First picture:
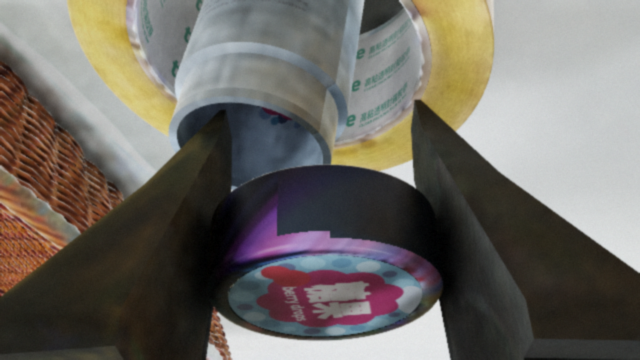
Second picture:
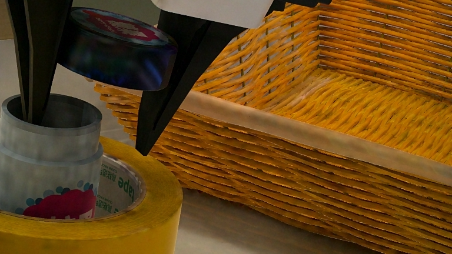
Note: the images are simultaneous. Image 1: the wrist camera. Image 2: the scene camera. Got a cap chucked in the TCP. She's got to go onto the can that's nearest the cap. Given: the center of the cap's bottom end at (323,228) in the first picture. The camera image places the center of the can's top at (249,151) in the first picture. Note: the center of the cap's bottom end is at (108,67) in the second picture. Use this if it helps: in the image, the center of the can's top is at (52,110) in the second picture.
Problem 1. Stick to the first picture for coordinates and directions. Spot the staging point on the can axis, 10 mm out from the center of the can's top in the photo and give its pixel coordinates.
(241,185)
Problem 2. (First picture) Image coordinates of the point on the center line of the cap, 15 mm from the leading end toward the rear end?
(325,291)
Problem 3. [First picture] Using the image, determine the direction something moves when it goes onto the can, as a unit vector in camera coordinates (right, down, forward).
[0.14, -0.83, 0.54]
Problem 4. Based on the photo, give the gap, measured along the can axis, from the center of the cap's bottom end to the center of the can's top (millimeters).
18.9 mm
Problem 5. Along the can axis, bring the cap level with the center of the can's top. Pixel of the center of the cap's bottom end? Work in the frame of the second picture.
(102,111)
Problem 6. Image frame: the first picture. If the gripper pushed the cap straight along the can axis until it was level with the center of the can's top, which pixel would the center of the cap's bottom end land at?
(334,160)
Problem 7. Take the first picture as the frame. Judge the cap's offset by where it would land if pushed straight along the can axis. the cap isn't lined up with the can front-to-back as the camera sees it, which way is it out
forward, toward the camera
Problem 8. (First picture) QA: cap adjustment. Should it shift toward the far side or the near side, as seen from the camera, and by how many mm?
Far side, 3.5 mm
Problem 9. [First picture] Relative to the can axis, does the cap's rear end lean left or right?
right
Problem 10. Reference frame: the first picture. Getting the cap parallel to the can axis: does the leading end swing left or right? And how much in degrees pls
right, 8.8 deg
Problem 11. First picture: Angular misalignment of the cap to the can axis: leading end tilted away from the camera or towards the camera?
away
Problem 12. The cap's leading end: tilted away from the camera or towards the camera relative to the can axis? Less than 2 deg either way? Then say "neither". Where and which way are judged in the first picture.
away
